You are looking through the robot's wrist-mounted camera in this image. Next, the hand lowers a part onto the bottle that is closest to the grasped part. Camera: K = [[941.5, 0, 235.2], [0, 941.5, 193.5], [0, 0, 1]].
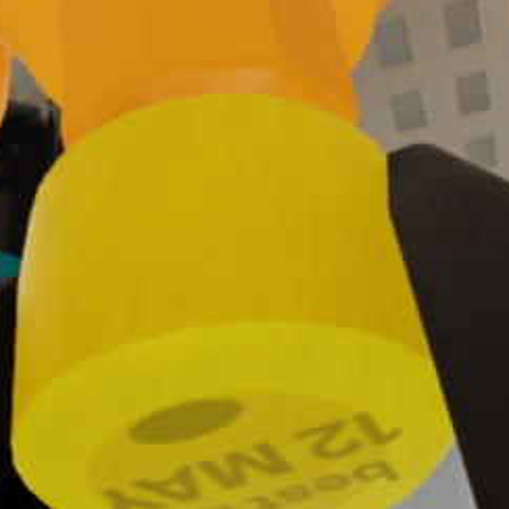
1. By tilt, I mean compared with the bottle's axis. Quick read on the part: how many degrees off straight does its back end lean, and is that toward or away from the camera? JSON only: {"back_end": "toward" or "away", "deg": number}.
{"back_end": "toward", "deg": 3}

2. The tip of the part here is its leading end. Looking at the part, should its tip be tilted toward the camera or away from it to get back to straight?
toward

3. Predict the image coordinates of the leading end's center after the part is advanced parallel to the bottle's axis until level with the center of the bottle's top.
(213, 185)

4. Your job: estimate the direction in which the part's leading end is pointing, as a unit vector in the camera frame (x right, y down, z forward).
[-0.08, -0.73, 0.67]

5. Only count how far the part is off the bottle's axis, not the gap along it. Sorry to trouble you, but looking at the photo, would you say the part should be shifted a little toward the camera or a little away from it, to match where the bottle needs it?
toward

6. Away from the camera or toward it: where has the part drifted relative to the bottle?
Away from it

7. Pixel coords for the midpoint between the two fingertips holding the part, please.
(237, 283)

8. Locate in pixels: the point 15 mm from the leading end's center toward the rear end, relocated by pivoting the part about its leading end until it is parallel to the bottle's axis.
(240, 417)

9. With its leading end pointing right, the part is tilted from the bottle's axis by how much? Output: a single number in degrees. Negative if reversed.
1

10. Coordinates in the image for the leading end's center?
(218, 232)

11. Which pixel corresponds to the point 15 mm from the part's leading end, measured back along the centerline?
(235, 411)

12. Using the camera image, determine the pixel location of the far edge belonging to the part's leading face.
(230, 336)

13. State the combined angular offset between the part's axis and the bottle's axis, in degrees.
3 degrees
